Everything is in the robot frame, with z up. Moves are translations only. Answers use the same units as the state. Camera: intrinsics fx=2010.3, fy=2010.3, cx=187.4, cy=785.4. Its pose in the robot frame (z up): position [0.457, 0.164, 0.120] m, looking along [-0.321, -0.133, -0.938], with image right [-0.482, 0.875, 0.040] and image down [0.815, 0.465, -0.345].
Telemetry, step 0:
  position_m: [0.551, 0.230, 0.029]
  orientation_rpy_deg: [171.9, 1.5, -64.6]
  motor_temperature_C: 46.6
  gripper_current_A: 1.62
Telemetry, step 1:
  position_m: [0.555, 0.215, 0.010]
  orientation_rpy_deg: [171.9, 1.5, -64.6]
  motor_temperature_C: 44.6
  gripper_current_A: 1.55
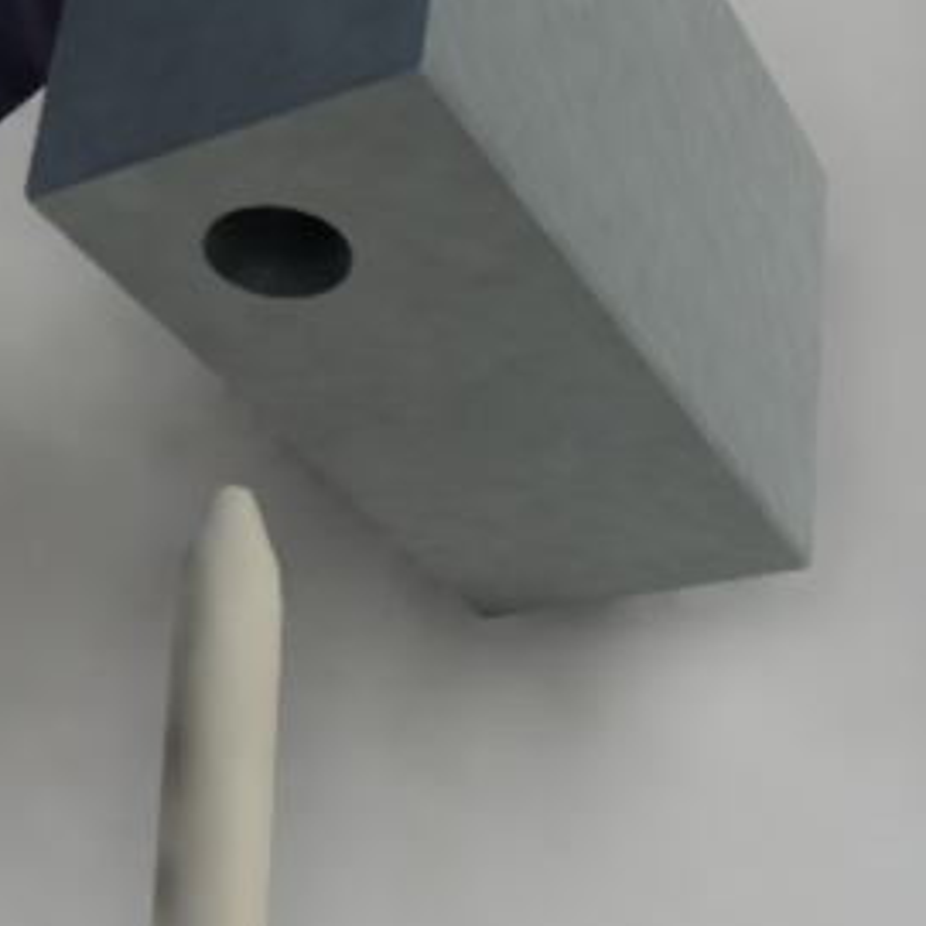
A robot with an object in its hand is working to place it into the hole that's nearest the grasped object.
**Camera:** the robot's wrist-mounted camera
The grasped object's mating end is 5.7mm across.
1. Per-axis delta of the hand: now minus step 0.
[0.004, -0.015, -0.019]
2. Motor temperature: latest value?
44.6 C
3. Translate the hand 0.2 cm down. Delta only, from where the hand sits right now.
[0.000, 0.000, -0.002]
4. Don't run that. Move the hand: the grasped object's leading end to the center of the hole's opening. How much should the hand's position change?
[-0.015, -0.005, -0.002]
